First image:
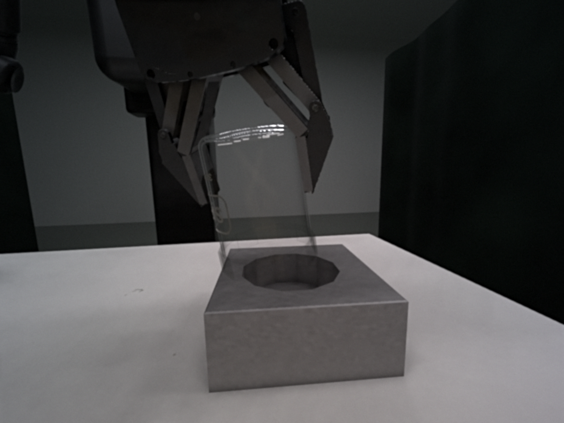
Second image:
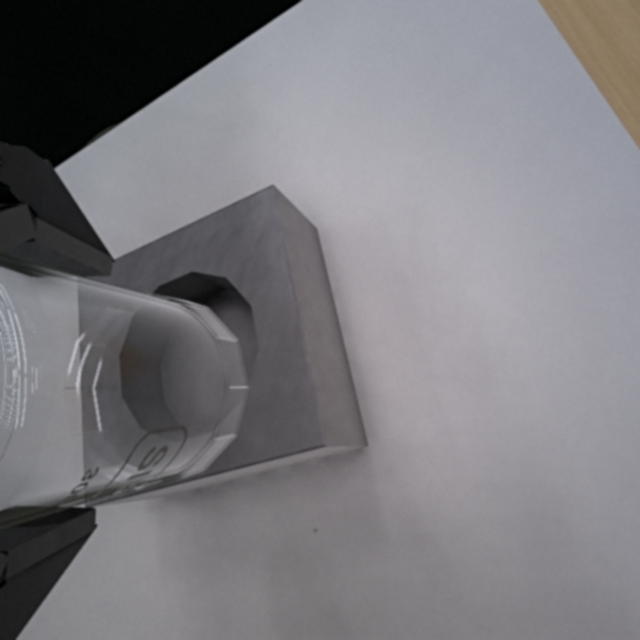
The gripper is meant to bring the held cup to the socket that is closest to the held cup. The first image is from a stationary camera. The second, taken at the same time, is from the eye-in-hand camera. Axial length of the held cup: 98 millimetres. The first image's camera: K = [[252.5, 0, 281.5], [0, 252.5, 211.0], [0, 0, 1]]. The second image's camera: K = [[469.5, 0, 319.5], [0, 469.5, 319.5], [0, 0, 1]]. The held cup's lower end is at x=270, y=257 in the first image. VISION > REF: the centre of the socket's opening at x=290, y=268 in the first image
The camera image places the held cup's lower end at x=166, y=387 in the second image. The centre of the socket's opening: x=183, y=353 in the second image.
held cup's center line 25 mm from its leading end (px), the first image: x=264, y=228
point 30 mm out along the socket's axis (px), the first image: x=289, y=232
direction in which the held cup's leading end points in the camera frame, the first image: [0.15, 0.96, 0.25]
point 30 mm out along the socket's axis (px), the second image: x=133, y=339
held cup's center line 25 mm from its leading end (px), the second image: x=126, y=387
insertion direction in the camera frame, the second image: [0.40, 0.24, 0.89]
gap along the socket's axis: 8 mm
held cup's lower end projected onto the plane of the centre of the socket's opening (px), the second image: x=179, y=389
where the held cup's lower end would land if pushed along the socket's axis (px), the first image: x=270, y=267
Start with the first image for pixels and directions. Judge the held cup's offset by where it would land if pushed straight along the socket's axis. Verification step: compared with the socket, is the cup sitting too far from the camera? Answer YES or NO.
YES
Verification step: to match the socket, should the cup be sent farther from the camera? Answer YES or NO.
NO
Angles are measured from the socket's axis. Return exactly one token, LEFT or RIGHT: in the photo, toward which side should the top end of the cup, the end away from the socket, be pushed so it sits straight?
RIGHT
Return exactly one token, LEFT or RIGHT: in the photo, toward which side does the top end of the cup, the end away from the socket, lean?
LEFT
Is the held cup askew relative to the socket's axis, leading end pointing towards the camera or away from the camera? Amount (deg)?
6° away
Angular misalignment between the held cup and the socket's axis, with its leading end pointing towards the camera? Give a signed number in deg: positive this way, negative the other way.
-6
